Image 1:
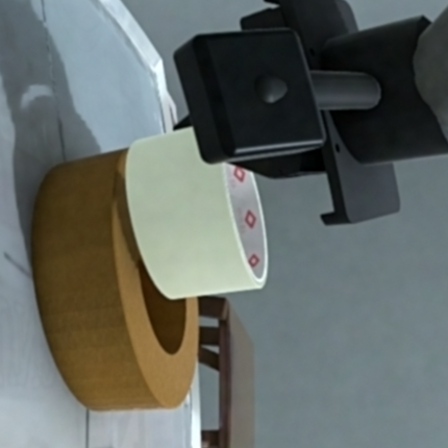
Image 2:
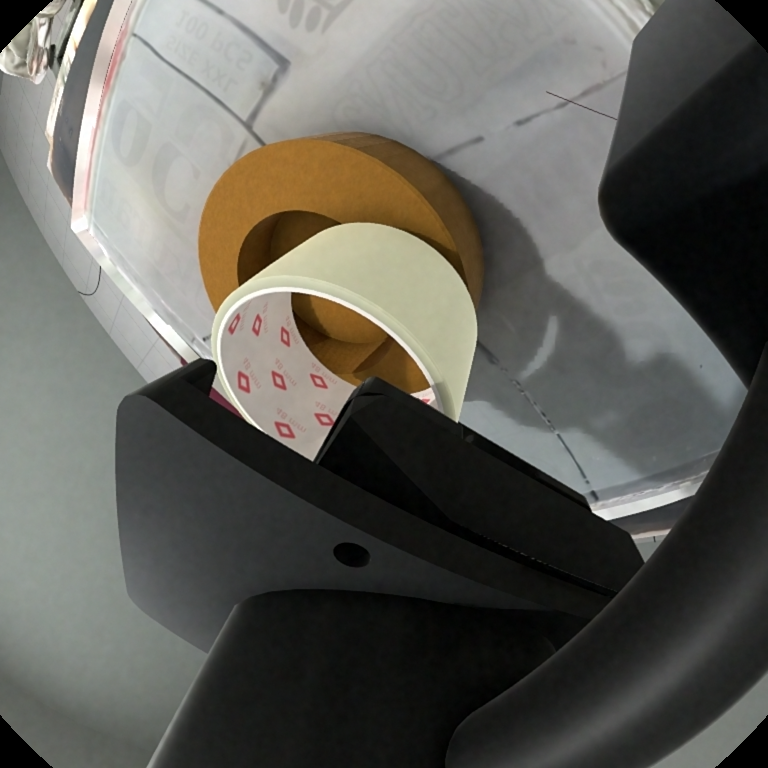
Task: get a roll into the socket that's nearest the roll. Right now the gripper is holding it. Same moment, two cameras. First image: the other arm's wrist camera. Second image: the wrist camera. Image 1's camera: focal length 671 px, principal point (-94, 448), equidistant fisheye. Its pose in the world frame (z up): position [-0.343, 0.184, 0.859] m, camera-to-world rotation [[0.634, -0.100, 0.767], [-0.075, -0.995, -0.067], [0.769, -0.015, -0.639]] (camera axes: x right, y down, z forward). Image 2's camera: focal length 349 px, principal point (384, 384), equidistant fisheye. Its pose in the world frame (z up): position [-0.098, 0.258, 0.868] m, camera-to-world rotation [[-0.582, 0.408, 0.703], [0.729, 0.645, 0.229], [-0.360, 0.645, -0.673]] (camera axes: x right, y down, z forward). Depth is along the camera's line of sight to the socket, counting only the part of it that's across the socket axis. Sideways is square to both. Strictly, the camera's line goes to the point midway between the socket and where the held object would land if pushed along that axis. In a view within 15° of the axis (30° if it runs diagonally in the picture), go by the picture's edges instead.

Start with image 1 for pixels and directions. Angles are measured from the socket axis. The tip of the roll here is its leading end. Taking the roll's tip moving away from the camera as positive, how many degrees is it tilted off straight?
2°
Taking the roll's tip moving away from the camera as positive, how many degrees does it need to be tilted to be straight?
-2°
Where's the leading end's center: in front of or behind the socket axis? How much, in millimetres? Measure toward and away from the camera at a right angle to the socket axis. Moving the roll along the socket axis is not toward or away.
in front, 15.5 mm
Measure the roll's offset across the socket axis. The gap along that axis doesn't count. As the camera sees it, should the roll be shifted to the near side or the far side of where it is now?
the far side
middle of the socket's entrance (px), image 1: (164, 276)
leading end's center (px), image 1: (159, 218)
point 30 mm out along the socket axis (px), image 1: (215, 270)
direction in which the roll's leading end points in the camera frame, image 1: [-0.74, 0.02, 0.67]
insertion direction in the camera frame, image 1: [-0.77, 0.02, 0.64]
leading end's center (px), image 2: (372, 323)
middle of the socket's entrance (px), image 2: (309, 301)
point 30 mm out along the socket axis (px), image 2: (271, 337)
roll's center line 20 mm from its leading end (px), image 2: (352, 351)
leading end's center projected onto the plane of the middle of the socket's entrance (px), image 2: (379, 314)
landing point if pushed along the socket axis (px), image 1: (145, 221)
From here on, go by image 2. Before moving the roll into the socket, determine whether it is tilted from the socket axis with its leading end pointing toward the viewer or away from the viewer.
away
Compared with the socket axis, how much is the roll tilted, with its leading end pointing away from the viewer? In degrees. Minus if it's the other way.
3
